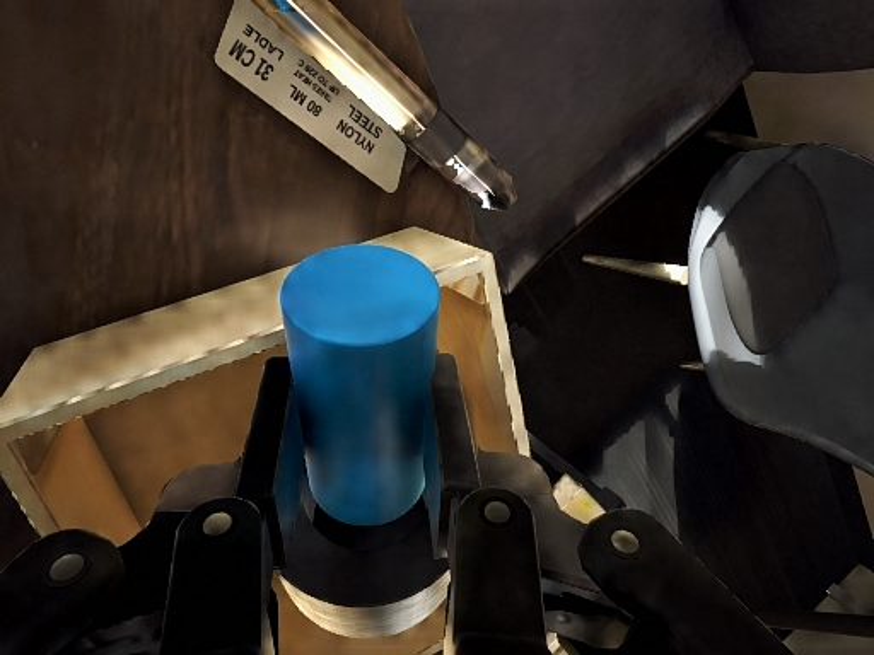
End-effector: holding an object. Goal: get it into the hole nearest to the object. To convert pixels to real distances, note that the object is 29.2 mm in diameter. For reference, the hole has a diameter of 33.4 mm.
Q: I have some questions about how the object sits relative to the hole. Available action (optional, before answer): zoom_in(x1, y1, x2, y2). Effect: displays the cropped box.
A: zoom_in(190, 230, 580, 620)
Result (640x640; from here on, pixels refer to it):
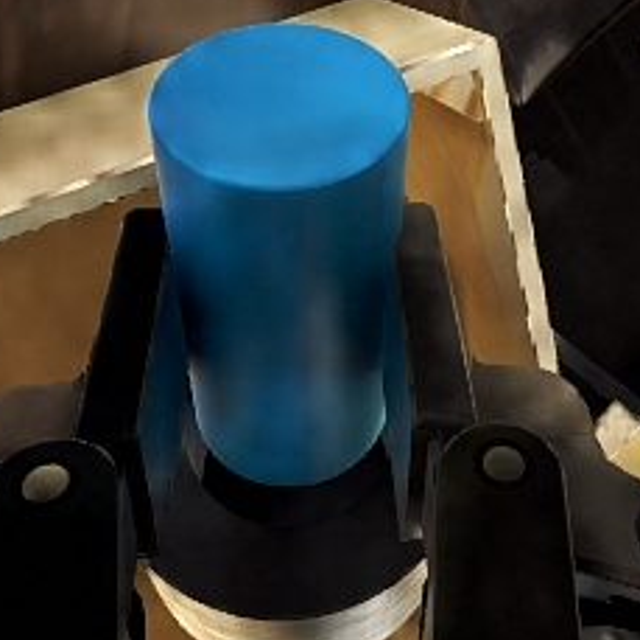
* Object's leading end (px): (293, 400)
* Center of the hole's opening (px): (291, 417)
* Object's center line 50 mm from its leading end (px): (283, 160)
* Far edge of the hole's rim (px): (284, 322)
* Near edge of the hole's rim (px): (300, 525)
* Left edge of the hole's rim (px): (184, 430)
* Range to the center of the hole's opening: 15.9 cm
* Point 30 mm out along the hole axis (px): (284, 331)
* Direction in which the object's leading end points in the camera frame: [-0.06, 0.74, 0.67]
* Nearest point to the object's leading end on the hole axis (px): (290, 401)
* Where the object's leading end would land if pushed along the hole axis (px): (294, 416)

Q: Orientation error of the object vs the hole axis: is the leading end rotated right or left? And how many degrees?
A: Left, 1 deg

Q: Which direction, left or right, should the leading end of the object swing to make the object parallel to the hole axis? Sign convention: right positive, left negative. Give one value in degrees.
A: 1

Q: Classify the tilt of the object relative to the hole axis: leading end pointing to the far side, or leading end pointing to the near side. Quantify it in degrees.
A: Near side, 11 deg

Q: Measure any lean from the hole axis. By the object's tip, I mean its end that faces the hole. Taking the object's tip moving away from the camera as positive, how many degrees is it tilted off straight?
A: -11°
